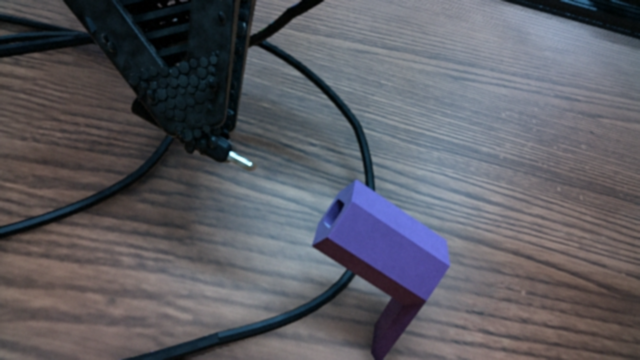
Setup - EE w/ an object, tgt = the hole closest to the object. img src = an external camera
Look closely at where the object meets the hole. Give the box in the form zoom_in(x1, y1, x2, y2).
zoom_in(70, 10, 360, 300)
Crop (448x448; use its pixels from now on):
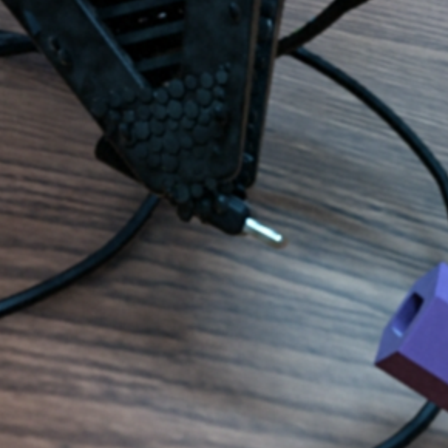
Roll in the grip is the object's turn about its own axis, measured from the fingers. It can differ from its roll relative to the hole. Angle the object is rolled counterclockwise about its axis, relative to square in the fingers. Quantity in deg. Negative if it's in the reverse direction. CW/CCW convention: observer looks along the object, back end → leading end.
-1
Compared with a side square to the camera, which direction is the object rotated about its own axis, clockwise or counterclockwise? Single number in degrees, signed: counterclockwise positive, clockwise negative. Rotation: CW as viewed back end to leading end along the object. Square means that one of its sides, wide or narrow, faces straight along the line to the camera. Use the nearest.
-3
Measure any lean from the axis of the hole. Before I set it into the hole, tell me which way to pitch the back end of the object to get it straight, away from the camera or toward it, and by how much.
Toward the camera by 7°
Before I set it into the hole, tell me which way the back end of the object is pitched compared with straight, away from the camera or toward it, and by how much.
Away from the camera by 7°
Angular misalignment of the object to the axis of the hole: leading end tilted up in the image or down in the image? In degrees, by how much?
Up, 4 degrees
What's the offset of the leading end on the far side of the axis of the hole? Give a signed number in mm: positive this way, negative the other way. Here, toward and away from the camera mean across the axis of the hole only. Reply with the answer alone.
-1.3
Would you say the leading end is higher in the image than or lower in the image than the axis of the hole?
Lower
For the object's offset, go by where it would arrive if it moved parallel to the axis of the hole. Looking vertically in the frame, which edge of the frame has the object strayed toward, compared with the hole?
The bottom edge
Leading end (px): [285, 245]
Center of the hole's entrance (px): [407, 313]
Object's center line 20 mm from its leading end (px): [184, 189]
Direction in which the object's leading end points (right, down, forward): [0.87, 0.49, 0.04]
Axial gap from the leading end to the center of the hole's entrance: 25.3 mm
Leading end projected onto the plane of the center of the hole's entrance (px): [403, 322]
